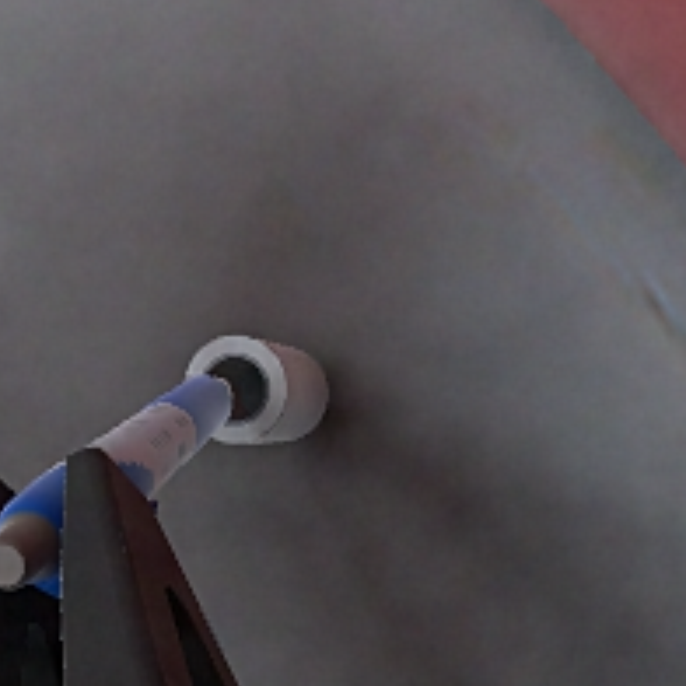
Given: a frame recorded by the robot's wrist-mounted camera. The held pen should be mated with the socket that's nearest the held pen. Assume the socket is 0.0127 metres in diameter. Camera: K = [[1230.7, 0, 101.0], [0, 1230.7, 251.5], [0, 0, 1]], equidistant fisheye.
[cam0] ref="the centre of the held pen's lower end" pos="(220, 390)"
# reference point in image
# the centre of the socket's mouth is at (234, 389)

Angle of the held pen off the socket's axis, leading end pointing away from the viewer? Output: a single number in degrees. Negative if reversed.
10

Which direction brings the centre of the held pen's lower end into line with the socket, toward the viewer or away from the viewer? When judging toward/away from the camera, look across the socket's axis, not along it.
toward

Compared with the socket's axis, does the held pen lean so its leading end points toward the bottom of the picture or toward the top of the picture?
up

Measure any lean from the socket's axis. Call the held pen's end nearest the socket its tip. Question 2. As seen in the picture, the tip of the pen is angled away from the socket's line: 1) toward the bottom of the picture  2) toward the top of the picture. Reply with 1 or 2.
2
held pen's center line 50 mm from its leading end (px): (177, 427)
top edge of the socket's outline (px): (237, 356)
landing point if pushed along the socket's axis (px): (224, 390)
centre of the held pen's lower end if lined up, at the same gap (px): (229, 388)
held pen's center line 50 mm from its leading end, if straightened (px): (129, 381)
